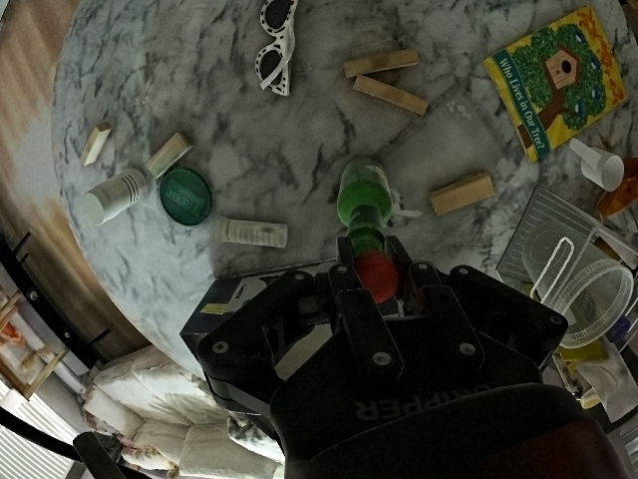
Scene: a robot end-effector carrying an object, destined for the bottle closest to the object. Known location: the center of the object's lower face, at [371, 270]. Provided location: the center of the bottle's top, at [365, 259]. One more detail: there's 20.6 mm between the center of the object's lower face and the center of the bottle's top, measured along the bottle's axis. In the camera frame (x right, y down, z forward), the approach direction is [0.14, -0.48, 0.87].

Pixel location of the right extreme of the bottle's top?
[382, 259]
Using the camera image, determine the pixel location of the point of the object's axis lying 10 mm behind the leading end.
[375, 279]
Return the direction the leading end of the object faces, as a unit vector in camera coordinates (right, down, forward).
[-0.02, -0.38, 0.92]
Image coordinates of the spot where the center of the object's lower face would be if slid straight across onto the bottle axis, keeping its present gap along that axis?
[364, 279]
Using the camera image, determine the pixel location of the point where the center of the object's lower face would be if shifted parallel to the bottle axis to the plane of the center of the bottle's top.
[371, 250]
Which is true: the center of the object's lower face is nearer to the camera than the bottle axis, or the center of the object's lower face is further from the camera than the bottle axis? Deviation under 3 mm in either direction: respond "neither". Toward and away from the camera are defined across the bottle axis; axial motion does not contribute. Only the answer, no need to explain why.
nearer
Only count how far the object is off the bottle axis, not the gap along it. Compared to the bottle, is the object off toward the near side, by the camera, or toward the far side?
Toward the near side, 6.3 mm.
